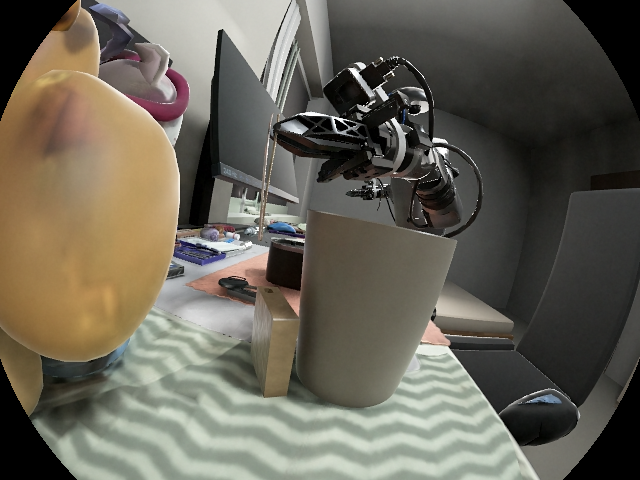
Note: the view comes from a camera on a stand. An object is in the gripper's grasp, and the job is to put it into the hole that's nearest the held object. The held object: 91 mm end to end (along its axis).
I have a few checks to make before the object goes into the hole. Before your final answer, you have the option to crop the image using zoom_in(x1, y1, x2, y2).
zoom_in(180, 180, 320, 320)
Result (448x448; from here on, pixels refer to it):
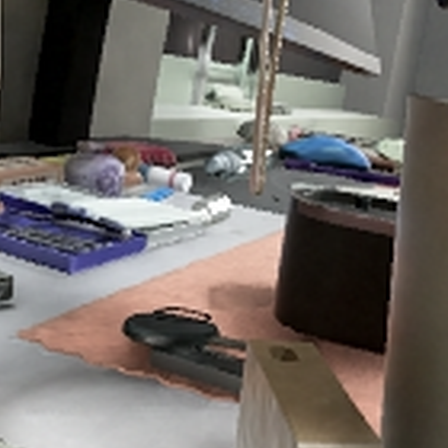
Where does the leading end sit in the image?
(256, 195)
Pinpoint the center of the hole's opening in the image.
(283, 353)
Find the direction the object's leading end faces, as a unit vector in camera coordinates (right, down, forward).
[-0.05, 0.99, -0.11]
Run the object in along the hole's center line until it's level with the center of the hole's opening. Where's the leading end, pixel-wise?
(236, 337)
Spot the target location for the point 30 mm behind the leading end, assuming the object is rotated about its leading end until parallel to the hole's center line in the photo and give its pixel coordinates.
(283, 37)
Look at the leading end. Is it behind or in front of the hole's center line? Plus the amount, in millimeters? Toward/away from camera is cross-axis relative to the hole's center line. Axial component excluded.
Behind, 5 mm
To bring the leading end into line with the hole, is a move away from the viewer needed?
No
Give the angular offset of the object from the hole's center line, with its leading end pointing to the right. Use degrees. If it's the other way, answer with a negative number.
5
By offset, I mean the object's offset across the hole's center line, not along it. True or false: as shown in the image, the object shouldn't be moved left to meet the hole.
True
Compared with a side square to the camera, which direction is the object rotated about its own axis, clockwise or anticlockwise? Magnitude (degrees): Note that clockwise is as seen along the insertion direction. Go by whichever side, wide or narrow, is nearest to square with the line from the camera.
Unclear from this view: probably between 4° clockwise and 42° anticlockwise. I'd look again from closer, or from another side.
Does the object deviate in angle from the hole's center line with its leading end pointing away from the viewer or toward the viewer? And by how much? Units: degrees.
Toward, 14°
